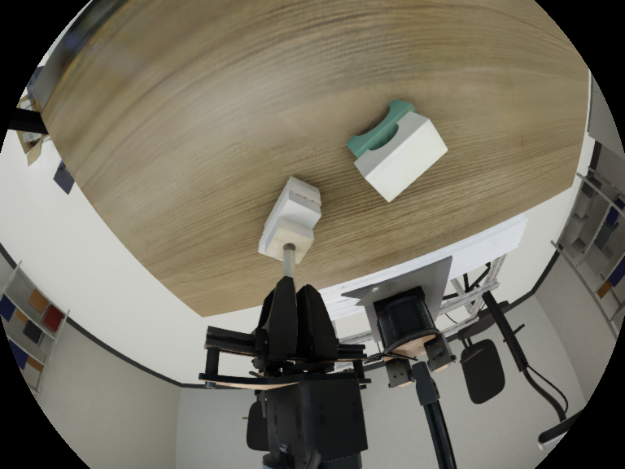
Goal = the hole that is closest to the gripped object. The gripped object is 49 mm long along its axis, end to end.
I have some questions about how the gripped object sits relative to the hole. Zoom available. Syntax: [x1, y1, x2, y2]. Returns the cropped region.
[240, 220, 340, 320]
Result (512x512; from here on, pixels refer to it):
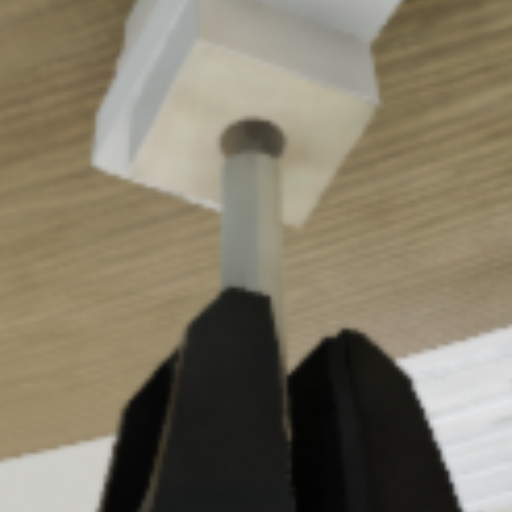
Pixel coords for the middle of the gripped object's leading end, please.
[251, 170]
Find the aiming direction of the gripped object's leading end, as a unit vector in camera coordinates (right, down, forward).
[-0.07, -0.72, 0.69]
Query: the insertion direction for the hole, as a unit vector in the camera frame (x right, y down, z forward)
[-0.10, -0.63, 0.77]
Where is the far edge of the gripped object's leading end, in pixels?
[252, 188]
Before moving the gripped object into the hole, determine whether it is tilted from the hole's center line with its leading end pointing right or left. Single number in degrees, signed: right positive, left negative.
1
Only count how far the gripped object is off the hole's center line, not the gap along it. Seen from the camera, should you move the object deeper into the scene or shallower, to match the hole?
Shallower
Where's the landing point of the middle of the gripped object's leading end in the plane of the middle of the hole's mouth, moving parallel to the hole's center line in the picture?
[250, 152]
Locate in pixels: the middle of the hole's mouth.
[252, 143]
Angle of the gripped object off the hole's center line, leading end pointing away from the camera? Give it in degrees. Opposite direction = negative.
-7
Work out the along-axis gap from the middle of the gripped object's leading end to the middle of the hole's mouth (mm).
4
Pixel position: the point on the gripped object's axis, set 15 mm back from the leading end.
[251, 253]
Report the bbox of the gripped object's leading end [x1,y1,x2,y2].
[222, 151, 280, 188]
